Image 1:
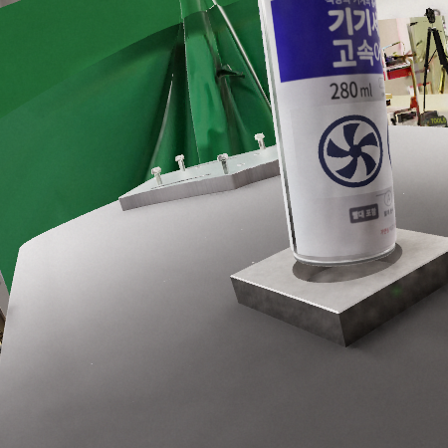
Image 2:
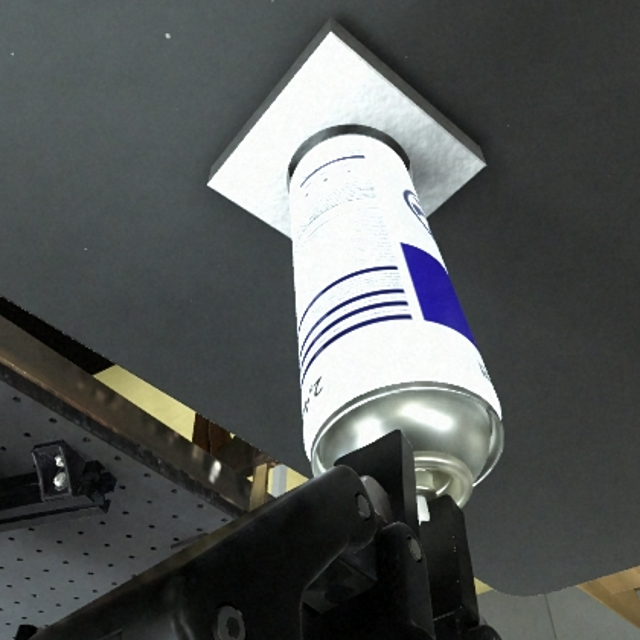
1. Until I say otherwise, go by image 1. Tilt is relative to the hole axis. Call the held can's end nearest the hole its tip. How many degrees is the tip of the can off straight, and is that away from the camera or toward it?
4°, toward the camera
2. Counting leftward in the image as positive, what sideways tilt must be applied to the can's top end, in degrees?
5°
